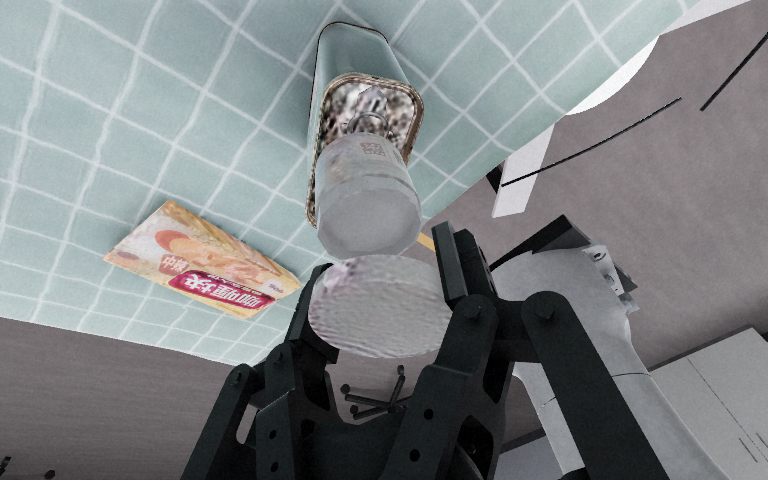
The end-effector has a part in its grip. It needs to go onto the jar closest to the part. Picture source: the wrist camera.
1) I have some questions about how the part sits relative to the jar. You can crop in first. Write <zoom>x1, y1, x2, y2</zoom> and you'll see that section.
<zoom>240, 150, 480, 390</zoom>
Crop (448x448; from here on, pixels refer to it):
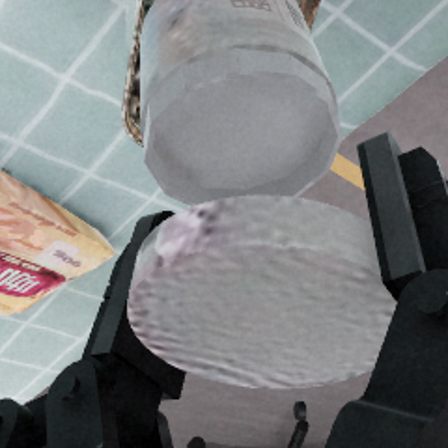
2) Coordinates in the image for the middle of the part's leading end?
(270,280)
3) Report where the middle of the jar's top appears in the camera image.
(245,149)
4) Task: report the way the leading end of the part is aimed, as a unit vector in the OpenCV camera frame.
[0.04, -0.74, 0.68]
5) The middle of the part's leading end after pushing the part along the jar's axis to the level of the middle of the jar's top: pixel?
(243,148)
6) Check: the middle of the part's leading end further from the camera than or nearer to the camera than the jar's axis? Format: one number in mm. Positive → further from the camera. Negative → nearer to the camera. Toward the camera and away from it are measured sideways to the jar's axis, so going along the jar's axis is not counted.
-0.5
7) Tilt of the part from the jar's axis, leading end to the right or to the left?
Right
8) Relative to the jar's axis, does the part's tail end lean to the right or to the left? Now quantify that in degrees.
Left, 11.8°
